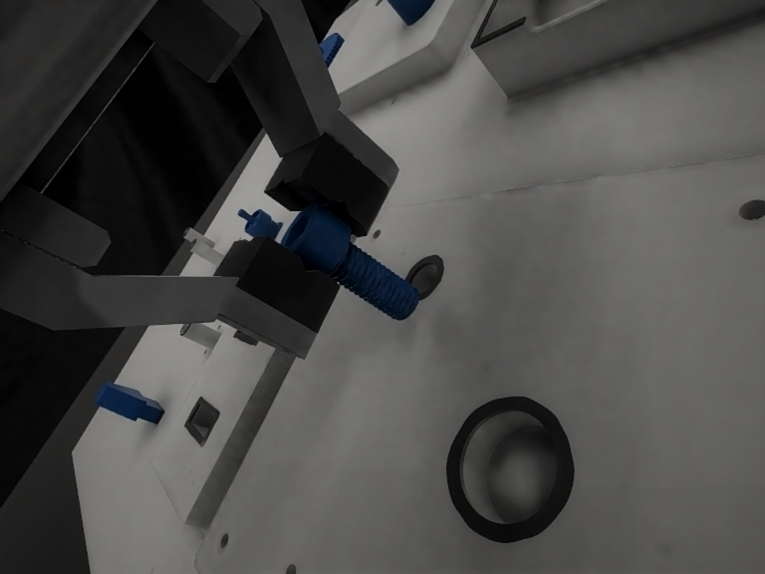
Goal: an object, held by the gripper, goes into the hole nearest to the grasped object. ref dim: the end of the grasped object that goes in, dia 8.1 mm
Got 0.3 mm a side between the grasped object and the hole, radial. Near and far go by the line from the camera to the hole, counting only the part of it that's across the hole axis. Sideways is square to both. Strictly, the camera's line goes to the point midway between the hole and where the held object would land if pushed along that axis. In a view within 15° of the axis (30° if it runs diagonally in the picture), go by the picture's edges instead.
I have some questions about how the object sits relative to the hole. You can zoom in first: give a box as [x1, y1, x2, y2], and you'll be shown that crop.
[240, 220, 480, 460]
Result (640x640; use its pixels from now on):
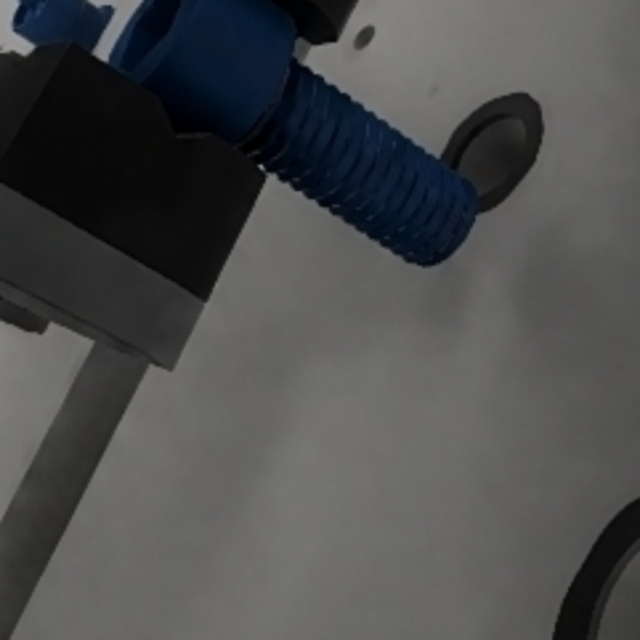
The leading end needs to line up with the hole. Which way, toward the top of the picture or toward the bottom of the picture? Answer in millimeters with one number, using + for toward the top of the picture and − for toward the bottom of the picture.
+7
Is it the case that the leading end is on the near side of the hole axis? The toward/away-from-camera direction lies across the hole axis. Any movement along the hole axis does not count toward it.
yes
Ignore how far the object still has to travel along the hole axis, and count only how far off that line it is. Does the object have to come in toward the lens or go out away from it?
out
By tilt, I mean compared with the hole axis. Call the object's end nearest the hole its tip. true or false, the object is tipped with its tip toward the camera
true
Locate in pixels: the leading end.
(442, 224)
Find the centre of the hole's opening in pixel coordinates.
(487, 154)
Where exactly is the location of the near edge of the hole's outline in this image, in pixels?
(512, 171)
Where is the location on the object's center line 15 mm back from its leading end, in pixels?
(298, 127)
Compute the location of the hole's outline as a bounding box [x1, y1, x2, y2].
[450, 112, 525, 197]
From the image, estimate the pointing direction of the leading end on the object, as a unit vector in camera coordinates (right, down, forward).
[0.73, 0.49, 0.47]
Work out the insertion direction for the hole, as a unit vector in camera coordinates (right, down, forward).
[0.69, 0.48, 0.54]
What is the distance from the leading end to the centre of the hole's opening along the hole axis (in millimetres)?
8 mm
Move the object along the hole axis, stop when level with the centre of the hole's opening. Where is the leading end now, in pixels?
(502, 266)
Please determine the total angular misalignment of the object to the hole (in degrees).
5°
